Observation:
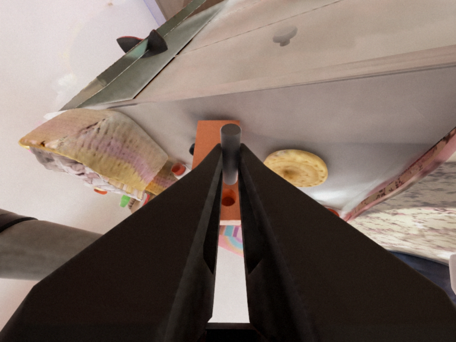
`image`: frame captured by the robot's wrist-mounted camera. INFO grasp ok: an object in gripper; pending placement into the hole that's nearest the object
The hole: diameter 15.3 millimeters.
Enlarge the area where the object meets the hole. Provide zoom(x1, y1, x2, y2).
zoom(180, 120, 280, 220)
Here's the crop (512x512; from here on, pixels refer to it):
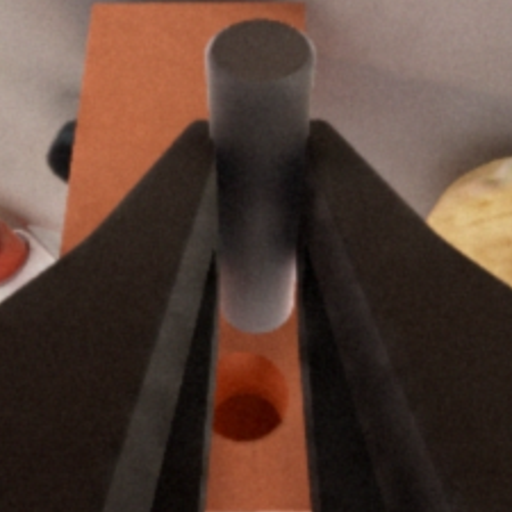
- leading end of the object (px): [256, 307]
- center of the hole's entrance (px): [243, 395]
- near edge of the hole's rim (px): [244, 442]
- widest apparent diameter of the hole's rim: 92 px
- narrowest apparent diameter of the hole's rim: 90 px
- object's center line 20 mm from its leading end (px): [257, 218]
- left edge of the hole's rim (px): [197, 397]
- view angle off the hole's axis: 15°
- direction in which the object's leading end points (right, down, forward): [0.00, 0.58, 0.81]
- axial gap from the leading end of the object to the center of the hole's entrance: 24 mm
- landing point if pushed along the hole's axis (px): [256, 359]
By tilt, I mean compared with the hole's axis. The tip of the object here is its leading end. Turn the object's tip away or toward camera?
away
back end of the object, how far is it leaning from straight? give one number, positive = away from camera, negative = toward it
+10°
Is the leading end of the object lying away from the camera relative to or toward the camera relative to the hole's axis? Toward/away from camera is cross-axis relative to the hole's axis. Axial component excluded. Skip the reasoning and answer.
away
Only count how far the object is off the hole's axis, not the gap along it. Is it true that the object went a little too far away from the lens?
Yes
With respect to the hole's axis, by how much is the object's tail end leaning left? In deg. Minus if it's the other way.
-1
